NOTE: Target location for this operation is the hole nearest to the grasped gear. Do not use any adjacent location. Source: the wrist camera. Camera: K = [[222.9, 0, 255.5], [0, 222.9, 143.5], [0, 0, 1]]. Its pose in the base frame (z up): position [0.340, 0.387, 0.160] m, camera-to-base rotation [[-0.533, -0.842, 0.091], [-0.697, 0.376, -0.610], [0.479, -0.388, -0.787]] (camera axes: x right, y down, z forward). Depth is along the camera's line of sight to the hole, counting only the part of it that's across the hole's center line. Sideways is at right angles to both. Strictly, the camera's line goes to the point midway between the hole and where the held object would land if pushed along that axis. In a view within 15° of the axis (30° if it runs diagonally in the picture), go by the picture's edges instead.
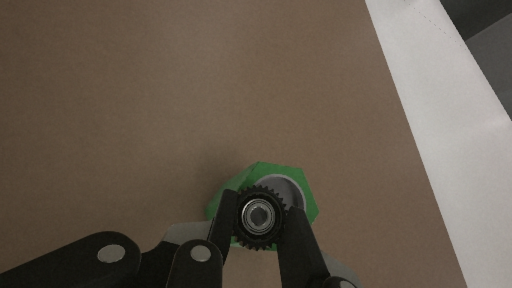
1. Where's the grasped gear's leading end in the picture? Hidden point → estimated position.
[254, 217]

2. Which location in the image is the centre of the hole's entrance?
[276, 206]

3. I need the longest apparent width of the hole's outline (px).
61 px

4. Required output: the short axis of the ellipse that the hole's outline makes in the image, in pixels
56 px

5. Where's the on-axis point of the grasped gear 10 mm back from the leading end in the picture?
[258, 216]

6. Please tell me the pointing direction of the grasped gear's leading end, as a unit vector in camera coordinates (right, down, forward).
[-0.20, 0.35, 0.92]

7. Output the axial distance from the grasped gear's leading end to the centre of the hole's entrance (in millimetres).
2.3 mm

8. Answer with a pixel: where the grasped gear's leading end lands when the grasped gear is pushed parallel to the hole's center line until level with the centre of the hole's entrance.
[252, 216]

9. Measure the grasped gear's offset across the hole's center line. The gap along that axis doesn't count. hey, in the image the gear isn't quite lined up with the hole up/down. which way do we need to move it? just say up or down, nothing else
up

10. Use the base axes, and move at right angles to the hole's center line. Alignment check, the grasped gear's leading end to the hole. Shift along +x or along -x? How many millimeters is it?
-x, 2.8 mm

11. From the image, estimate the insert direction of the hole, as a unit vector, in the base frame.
[0.07, -0.34, -0.94]

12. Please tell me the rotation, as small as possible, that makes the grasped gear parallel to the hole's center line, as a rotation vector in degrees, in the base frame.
[-3, -9, 3]

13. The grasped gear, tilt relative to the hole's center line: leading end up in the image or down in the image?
Down

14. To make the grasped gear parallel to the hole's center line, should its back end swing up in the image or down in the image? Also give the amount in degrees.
Down, 8°

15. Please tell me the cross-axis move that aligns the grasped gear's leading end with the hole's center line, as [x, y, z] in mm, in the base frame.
[-2.8, -12.8, 4.4]

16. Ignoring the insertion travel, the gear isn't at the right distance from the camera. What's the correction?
Move it farther from the camera.

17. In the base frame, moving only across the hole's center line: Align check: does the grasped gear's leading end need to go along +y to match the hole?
No
